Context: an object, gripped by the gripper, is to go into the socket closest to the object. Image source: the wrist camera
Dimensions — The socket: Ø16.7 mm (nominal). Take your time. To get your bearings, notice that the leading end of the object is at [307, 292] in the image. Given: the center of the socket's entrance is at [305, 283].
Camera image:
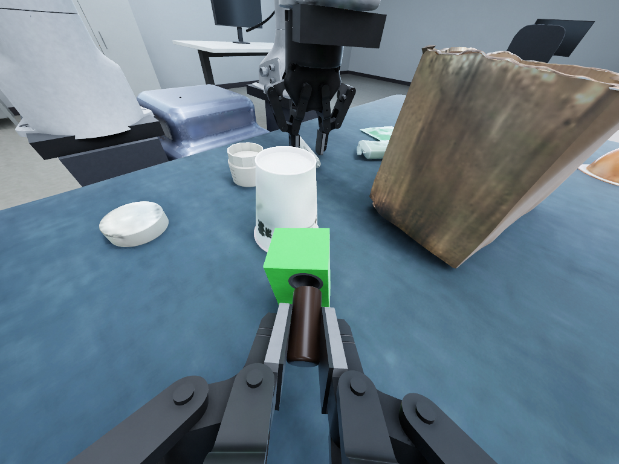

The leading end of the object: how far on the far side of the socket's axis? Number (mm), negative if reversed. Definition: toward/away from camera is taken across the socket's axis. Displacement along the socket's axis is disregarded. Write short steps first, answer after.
Leading end at [307, 292], socket at [305, 283]
Gap along the axis ≈ 6.9 mm
Pushed straight in, it lands at [308, 281]
Its miss has a component of 1.7 px nearer to the camera
Scale that way ≈ 0.9 px/mm
Offset = 1.7 / 0.9 = 1.9 mm
Answer: -1.9

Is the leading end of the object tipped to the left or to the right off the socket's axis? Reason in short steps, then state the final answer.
Leading end at [307, 292]
30 mm back along its center line: [303, 353]
If it were straight, that would be at [301, 353]
The difference has a component of 2.5 px to the right
At about 2.2 px/mm, that's 2.5 / 2.2 = 1.1 mm
Its tail end leans asin(1.1 / 30) = 2° that way, so its leading end points to the left
Answer: left
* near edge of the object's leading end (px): [308, 285]
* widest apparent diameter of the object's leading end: 28 px
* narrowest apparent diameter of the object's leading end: 13 px
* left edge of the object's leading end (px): [293, 291]
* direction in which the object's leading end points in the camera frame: [0.06, -0.72, 0.69]
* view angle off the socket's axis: 59°
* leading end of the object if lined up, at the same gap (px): [304, 293]
